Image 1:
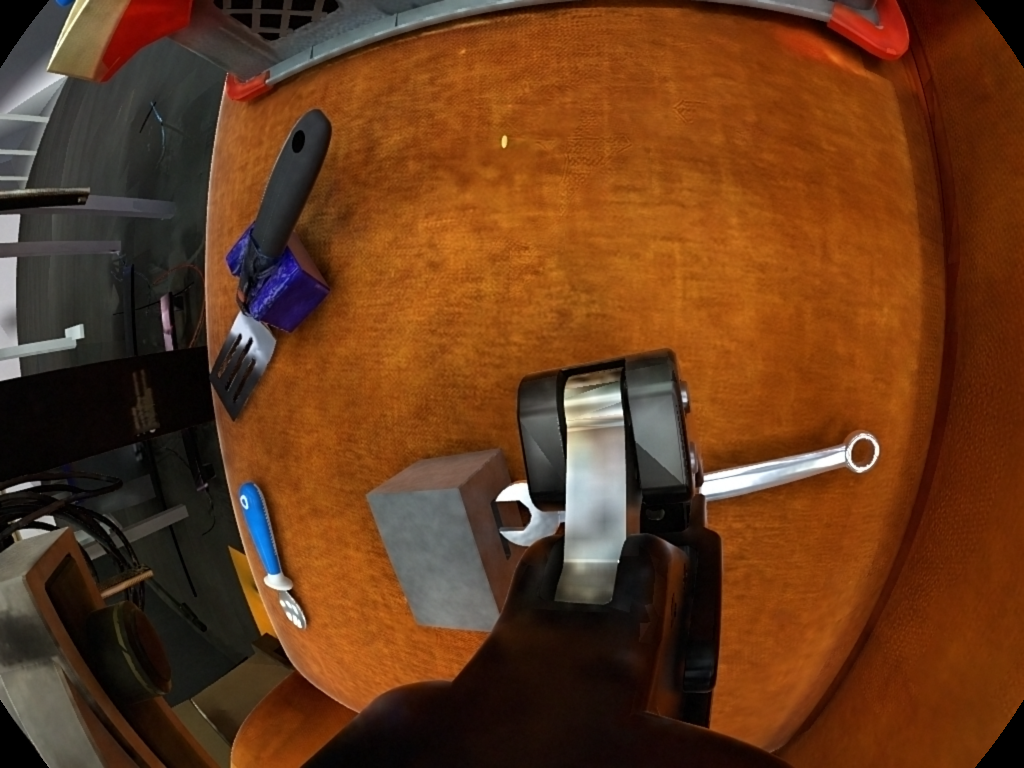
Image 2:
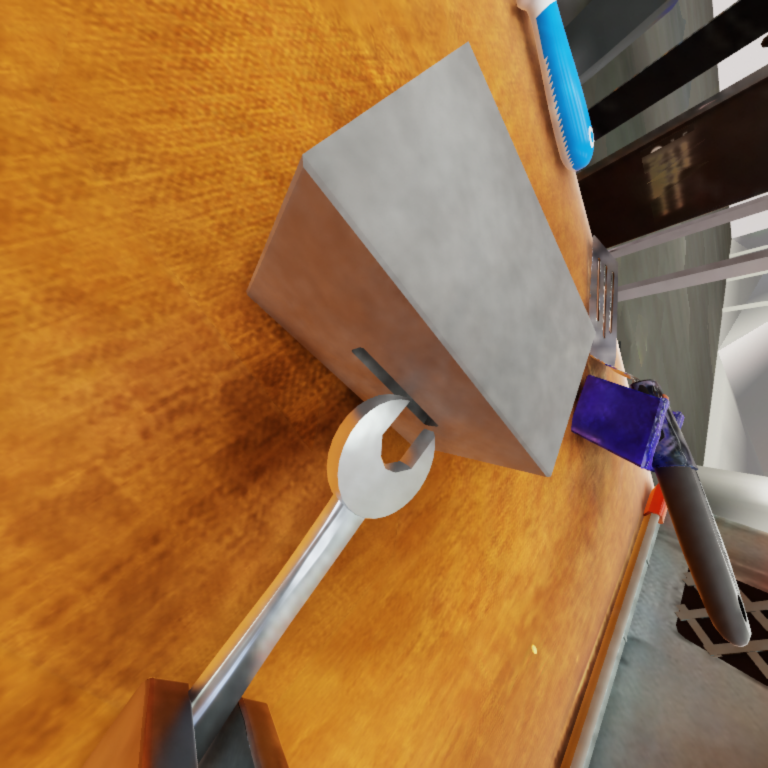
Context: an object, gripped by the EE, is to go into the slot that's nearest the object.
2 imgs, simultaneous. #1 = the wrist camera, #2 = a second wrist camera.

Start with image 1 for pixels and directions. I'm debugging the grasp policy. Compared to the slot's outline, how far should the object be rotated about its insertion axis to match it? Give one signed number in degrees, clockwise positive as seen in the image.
-8.8°
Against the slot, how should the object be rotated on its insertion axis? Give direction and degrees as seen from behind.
Anticlockwise 8.8°
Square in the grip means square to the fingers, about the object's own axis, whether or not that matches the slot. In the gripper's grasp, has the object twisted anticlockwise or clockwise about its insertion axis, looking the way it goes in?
Clockwise
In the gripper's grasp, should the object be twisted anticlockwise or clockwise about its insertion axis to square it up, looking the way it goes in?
Anticlockwise
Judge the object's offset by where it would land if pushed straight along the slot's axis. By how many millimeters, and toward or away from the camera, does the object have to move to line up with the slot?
4.5 mm away from the camera.
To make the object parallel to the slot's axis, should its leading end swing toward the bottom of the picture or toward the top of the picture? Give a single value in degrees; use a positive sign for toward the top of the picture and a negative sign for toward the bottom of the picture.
1.0
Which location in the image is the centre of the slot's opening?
(501, 530)
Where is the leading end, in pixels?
(497, 516)
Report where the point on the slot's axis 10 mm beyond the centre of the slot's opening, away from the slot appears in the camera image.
(522, 528)
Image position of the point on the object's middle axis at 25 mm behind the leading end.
(554, 510)
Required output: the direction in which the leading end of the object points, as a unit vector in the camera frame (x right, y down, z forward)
[-0.95, 0.18, 0.26]
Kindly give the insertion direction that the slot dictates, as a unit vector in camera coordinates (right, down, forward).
[-0.91, 0.19, 0.36]
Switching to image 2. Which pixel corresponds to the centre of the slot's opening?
(397, 390)
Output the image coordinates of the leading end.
(417, 411)
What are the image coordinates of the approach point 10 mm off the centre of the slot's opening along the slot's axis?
(375, 424)
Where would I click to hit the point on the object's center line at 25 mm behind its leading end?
(355, 499)
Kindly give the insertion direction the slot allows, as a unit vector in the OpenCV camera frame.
[0.52, -0.76, 0.38]
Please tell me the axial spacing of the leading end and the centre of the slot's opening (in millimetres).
0.7
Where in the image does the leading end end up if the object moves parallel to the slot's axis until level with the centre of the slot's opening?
(419, 409)
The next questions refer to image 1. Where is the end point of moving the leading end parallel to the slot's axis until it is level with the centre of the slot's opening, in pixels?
(495, 516)
